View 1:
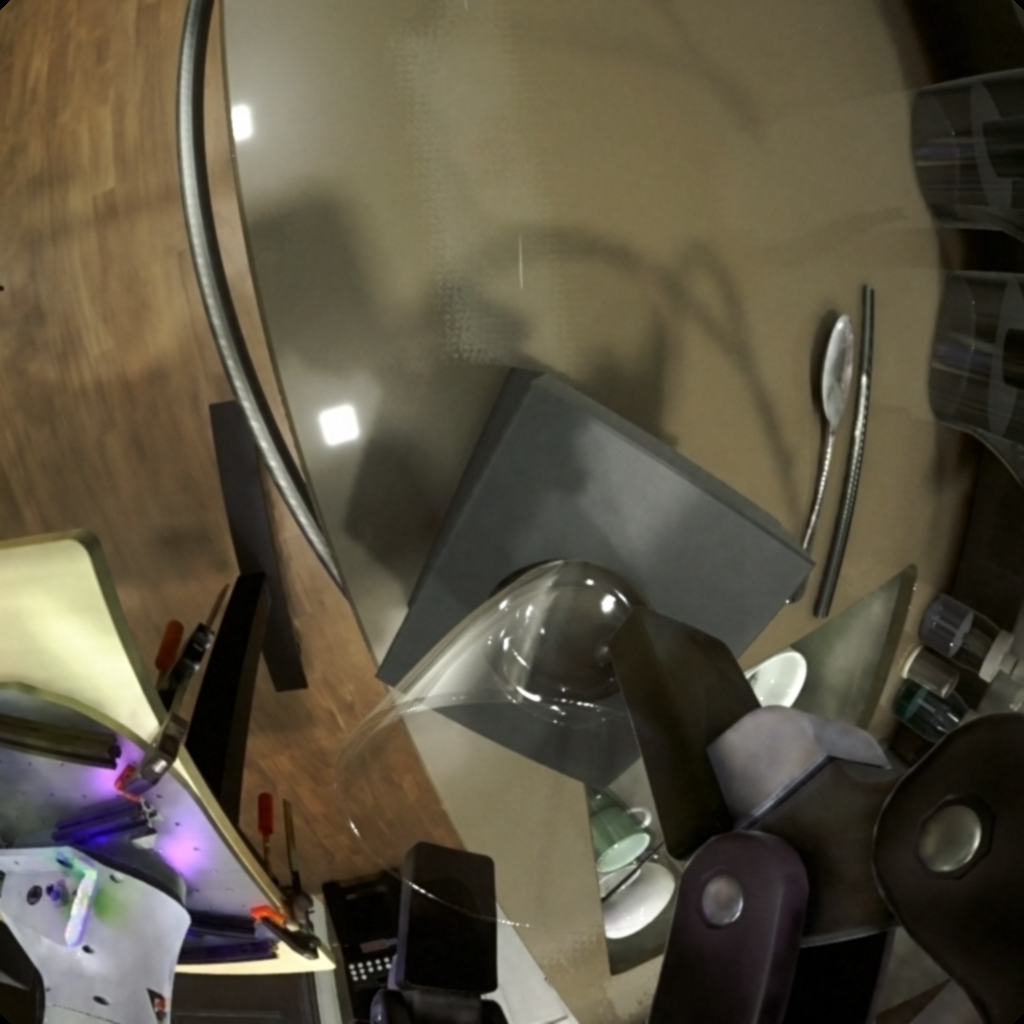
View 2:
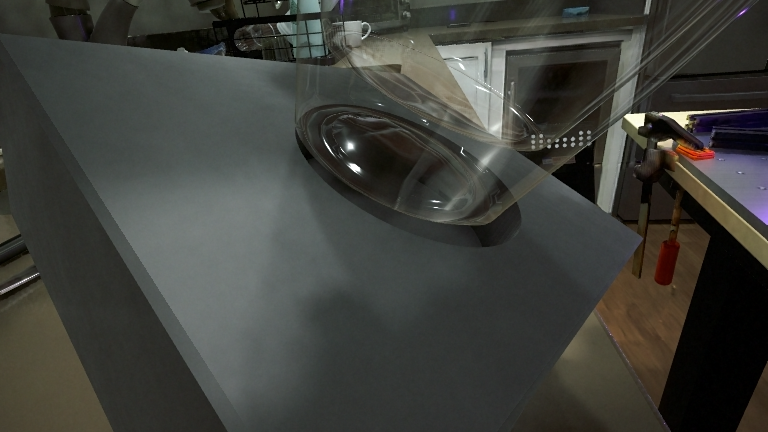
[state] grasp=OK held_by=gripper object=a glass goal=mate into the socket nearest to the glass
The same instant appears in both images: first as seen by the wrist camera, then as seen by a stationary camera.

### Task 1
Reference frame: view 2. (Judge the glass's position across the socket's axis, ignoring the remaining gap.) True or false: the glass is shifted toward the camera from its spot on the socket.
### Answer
True
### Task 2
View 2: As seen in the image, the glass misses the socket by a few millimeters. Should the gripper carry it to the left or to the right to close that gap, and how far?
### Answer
To the right, 3.0 mm
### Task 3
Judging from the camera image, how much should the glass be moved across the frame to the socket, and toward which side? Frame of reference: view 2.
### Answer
3.0 mm toward the right
